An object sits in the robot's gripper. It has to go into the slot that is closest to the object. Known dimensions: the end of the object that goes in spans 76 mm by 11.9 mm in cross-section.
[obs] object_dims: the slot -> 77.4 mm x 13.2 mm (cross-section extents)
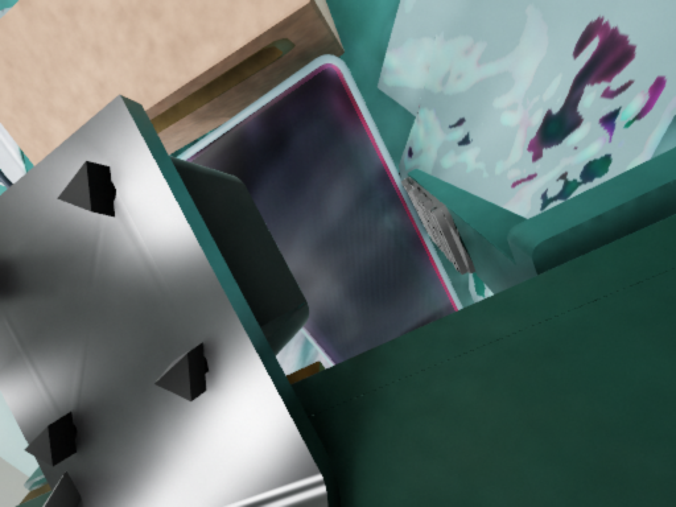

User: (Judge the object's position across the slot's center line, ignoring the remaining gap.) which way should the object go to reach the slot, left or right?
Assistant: left
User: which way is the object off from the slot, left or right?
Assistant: right
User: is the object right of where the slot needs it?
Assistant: yes
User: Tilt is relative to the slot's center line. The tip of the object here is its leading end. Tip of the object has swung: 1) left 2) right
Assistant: 1
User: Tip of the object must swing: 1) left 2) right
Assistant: 2
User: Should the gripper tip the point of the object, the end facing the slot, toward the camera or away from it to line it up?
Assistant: Away from it
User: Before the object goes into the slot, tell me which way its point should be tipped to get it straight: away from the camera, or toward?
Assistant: Away
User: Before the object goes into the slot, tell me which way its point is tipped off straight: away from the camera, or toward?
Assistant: Toward
